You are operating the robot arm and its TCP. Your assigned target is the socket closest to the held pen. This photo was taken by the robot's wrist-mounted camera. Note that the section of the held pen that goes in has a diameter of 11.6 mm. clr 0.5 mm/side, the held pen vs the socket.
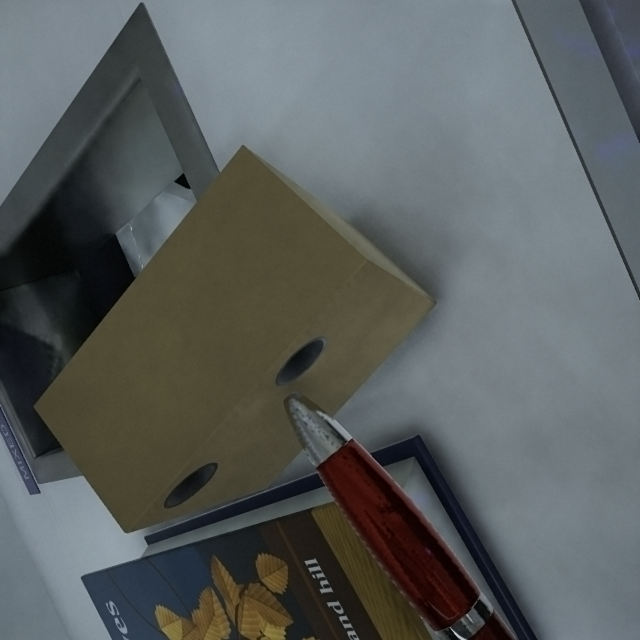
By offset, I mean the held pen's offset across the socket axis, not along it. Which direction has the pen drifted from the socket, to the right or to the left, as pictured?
It has drifted to the left.
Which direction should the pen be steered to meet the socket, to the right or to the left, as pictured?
It should be steered to the right.
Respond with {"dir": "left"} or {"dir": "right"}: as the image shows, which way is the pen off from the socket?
{"dir": "left"}
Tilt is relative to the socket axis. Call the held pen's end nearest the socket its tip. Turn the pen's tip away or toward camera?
away
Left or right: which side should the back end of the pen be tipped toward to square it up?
Right
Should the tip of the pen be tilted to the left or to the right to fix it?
The tip should be tilted to the left.
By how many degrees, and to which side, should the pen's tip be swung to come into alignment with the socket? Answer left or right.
5 degrees, left
